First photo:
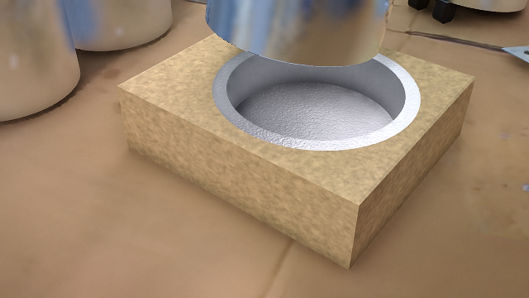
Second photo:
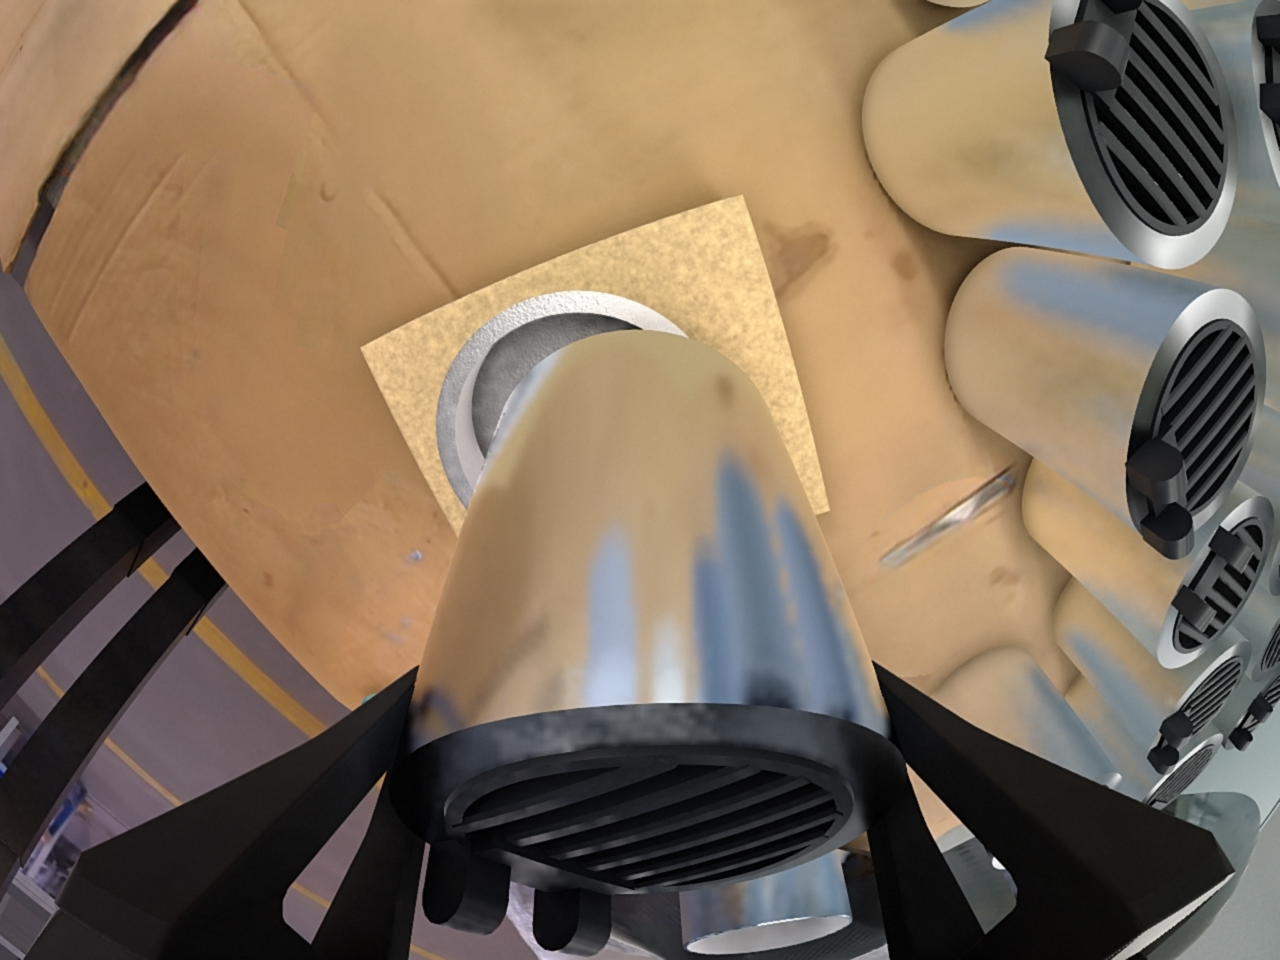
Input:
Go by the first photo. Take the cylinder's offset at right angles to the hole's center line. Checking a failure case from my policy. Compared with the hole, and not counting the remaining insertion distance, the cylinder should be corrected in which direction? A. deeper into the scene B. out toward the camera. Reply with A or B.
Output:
B
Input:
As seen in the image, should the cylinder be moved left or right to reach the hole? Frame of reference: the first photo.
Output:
Right
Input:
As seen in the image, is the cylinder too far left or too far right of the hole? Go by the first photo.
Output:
Too far left
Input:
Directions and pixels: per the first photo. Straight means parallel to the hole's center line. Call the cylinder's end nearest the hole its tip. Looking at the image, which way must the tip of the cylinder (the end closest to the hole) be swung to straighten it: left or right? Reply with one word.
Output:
right
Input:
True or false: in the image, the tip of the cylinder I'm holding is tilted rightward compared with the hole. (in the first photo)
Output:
False
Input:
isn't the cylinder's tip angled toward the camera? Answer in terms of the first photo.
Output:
yes
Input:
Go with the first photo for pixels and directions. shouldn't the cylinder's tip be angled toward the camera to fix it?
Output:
no
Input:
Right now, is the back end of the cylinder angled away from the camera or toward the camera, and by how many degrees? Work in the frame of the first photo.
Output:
Away from the camera, 6 degrees
